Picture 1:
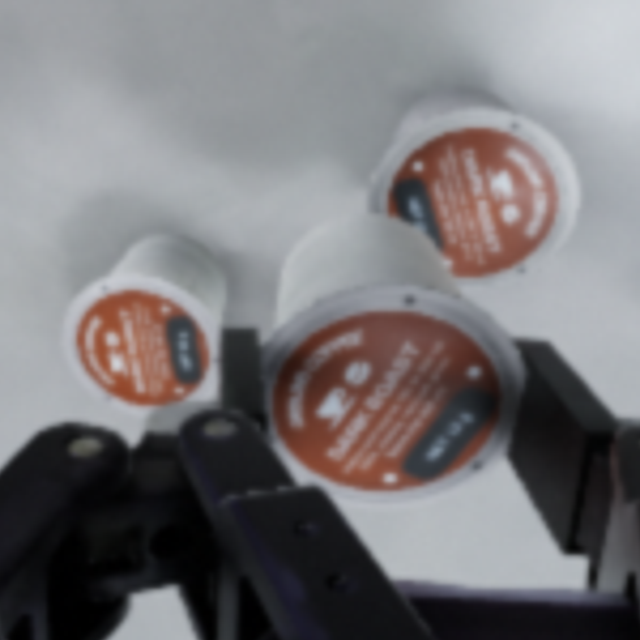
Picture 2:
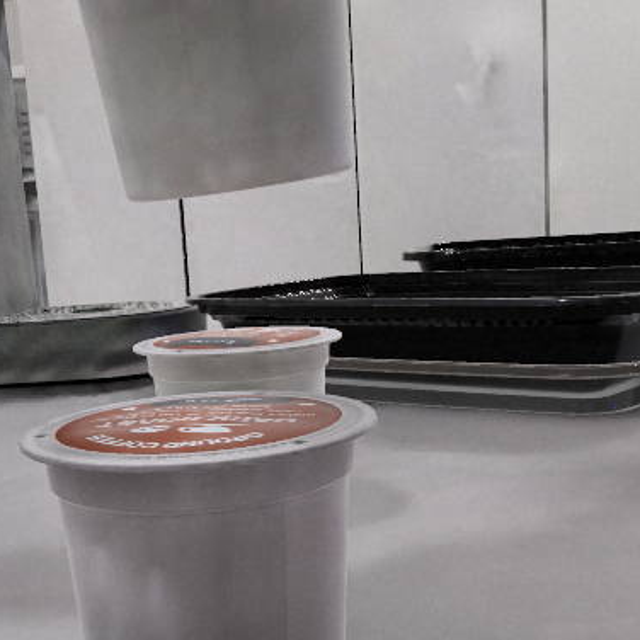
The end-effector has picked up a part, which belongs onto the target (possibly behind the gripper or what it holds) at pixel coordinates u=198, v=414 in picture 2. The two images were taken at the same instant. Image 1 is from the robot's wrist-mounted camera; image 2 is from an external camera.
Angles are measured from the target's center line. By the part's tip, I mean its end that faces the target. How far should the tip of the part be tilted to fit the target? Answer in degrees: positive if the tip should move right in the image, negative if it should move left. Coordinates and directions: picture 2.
-5°
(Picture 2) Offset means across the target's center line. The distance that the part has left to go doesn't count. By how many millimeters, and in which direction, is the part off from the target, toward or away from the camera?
25.0 mm away from the camera
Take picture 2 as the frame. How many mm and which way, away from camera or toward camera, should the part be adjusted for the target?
25.0 mm toward the camera.
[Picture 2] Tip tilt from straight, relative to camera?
4° away from the camera.
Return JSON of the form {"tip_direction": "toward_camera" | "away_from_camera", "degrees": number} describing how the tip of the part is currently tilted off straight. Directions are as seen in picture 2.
{"tip_direction": "away_from_camera", "degrees": 4}
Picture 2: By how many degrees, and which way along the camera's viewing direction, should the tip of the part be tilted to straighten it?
4° toward the camera
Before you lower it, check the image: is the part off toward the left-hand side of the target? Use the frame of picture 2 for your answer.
No
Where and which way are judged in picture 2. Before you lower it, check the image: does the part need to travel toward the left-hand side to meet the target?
Yes
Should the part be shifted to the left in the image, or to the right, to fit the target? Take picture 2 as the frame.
It should be shifted to the left.
